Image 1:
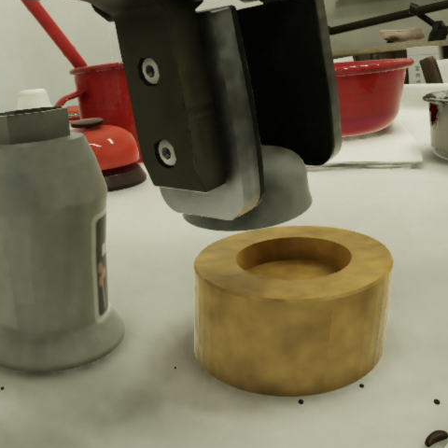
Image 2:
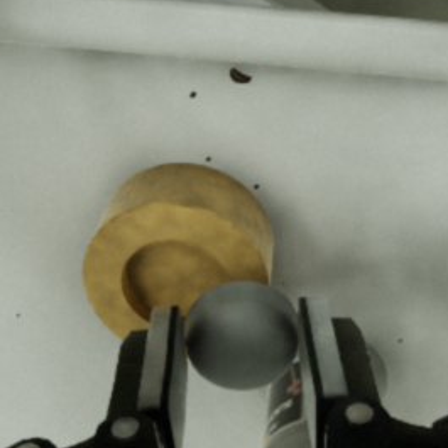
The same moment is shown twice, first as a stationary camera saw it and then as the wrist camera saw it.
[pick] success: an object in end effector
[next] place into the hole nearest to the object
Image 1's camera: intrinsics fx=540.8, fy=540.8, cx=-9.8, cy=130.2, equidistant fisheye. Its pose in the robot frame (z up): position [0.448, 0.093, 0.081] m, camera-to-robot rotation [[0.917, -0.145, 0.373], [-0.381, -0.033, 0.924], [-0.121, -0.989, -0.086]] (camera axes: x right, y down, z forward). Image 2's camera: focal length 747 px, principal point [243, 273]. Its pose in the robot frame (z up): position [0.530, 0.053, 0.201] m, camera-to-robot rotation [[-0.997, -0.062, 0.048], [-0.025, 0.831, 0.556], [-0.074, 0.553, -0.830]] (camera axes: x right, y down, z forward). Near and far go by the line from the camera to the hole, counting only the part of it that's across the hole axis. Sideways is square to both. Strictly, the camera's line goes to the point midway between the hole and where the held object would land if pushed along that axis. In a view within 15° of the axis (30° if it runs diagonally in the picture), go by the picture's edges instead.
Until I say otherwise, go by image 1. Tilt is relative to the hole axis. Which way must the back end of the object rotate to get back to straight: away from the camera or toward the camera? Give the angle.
Away from the camera, 5°

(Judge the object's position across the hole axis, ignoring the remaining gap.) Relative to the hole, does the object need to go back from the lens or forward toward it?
Back from the lens, 16.6 mm.

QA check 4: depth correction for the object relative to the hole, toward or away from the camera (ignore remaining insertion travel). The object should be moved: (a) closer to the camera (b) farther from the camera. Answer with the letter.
b

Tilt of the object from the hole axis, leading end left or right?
right

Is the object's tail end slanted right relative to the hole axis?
no
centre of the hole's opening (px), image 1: [293, 256]
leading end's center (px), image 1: [247, 204]
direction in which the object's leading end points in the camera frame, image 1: [0.21, 0.97, 0.13]
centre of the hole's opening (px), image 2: [175, 287]
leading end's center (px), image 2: [241, 329]
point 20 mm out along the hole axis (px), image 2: [163, 331]
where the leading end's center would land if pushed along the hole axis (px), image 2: [246, 287]
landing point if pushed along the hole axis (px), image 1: [247, 282]

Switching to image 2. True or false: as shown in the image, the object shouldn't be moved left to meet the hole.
False

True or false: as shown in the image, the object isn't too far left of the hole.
True
